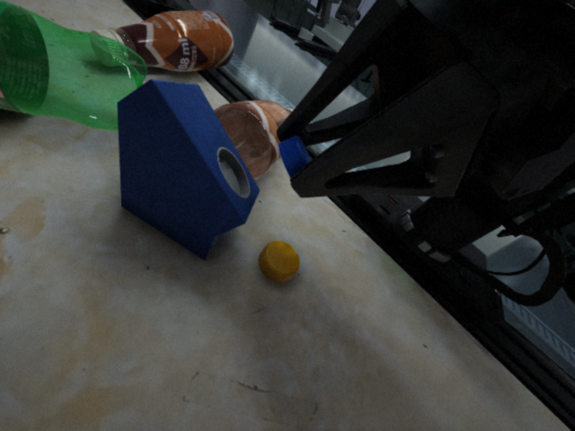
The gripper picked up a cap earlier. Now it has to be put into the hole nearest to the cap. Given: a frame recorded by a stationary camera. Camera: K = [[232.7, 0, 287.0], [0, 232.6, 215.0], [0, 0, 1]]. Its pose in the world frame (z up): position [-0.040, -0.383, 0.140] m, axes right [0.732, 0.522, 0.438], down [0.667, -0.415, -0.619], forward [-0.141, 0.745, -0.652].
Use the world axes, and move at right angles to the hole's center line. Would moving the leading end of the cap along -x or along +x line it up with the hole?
-x

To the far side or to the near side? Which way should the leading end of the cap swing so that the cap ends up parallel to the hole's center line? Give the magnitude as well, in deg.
Near side, 1°

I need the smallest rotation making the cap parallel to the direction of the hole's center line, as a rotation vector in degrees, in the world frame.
[-1, -1, 1]

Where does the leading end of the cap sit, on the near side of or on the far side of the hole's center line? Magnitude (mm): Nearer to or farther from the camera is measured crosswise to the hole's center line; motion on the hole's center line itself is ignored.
Far side, 1.8 mm

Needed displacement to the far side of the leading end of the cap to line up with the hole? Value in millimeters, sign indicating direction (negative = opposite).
-1.8

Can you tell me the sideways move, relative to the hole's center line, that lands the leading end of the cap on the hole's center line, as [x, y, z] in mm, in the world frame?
[-9.1, -1.9, 6.2]

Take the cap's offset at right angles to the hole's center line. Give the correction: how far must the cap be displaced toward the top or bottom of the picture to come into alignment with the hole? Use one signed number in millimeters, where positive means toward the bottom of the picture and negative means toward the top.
-11.0 mm
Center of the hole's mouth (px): (234, 172)
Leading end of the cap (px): (290, 166)
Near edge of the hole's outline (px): (225, 176)
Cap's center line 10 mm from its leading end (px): (306, 159)
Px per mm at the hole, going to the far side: 0.6
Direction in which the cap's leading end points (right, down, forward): [-0.90, 0.35, 0.27]
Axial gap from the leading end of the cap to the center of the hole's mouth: 31.8 mm
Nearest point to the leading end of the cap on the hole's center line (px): (281, 149)
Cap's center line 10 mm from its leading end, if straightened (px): (306, 159)
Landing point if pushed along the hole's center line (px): (244, 188)
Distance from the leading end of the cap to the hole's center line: 11.2 mm
